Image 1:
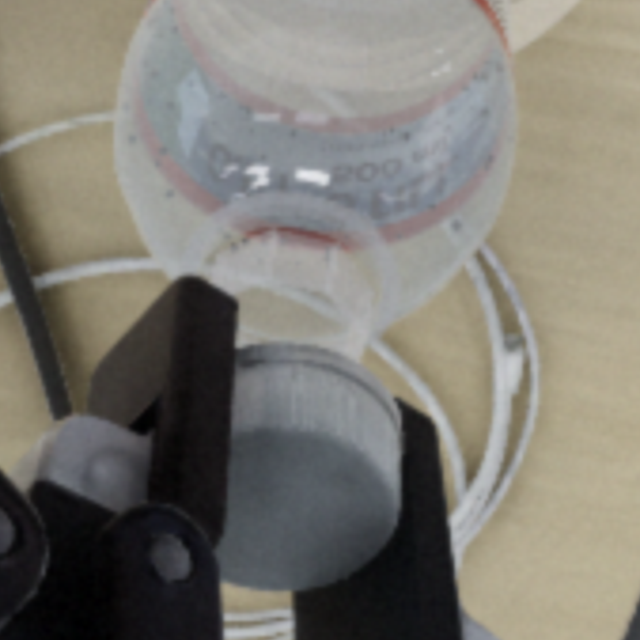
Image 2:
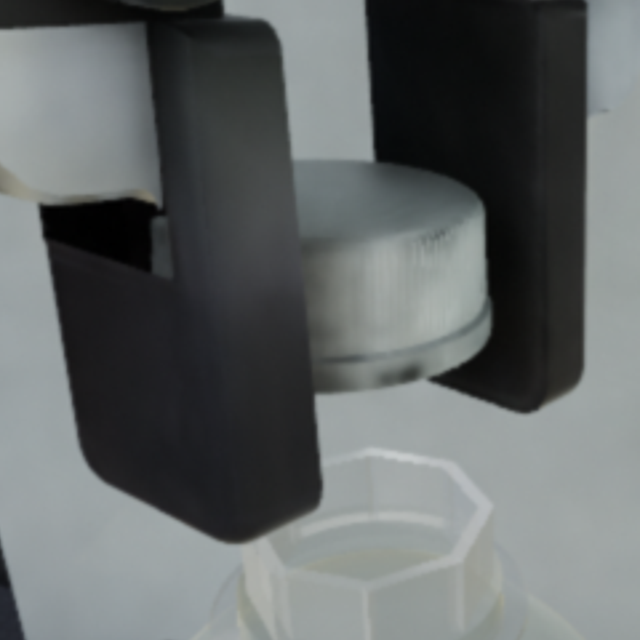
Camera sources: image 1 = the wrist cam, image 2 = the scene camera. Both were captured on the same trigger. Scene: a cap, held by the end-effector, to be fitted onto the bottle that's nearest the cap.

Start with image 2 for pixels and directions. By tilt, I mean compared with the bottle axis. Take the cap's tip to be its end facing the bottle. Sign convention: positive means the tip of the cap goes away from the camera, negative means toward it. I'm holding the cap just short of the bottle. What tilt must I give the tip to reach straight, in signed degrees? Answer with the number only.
5
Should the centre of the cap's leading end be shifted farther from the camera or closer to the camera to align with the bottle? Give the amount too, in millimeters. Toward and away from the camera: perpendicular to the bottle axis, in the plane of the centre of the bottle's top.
2.9 mm closer
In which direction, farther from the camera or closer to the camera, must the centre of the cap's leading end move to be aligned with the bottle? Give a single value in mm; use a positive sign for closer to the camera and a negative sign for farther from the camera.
2.9
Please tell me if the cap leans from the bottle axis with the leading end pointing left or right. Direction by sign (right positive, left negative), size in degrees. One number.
-1
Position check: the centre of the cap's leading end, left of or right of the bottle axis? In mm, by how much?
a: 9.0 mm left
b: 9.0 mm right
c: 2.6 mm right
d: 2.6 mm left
d
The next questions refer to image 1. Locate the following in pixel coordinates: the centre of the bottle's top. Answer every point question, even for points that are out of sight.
[281, 340]
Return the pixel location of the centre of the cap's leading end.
[281, 430]
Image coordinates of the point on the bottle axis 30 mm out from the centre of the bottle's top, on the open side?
[250, 530]
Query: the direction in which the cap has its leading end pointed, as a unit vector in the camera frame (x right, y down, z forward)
[-0.03, -0.47, 0.88]
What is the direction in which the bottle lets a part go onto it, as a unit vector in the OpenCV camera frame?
[0.06, -0.47, 0.88]
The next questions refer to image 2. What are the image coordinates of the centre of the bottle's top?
[368, 513]
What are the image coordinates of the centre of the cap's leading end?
[327, 328]
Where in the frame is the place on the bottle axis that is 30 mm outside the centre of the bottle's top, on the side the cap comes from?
[352, 214]
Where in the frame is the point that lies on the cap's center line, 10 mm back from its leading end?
[321, 219]
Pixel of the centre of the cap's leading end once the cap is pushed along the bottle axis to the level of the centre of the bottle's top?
[339, 498]
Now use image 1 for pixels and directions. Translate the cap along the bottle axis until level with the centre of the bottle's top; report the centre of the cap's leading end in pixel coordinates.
[297, 322]
